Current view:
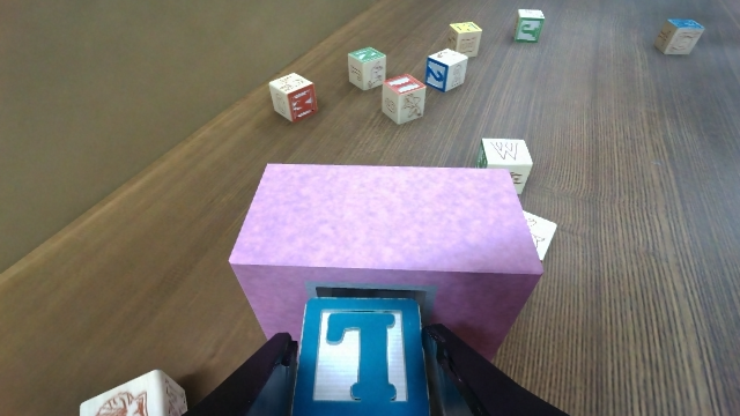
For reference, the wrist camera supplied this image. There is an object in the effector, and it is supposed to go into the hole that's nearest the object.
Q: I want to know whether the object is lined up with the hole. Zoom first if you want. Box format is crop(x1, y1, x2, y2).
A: crop(250, 176, 490, 416)
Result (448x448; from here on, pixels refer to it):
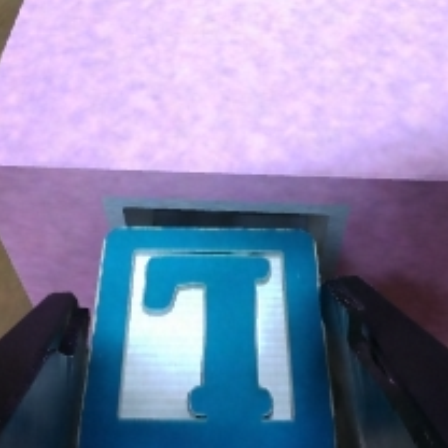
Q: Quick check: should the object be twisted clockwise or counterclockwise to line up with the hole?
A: counterclockwise
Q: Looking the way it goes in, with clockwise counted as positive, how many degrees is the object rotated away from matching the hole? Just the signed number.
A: +2.4
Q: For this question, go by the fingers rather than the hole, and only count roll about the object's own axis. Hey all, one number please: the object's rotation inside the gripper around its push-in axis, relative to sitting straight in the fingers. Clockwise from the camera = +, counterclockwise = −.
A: 2.3°
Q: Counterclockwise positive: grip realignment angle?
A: +2.3°
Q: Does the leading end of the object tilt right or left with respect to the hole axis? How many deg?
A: 3.1 degrees left
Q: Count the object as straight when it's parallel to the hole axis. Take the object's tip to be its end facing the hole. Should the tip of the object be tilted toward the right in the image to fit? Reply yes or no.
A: yes
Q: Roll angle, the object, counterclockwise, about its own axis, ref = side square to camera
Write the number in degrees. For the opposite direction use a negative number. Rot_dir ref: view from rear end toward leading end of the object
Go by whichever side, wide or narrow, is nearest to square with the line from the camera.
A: -0.5
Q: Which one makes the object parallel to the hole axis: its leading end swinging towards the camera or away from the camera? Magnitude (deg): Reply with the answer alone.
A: 0.4 degrees away
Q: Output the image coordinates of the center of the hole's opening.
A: (226,260)
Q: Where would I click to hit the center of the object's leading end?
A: (208,273)
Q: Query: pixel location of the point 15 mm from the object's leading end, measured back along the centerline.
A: (207,371)
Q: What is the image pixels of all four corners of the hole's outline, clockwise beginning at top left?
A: (121,206), (329,214), (312,304), (142,297)
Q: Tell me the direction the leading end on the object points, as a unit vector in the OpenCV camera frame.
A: [0.00, -0.72, 0.69]
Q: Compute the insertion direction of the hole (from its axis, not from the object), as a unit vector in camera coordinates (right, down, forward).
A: [0.05, -0.71, 0.70]
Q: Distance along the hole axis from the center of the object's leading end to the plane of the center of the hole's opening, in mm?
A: 3.6 mm
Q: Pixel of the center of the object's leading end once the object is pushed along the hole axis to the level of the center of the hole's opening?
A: (210,253)
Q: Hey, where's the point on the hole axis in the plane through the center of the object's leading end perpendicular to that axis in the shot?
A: (224,280)
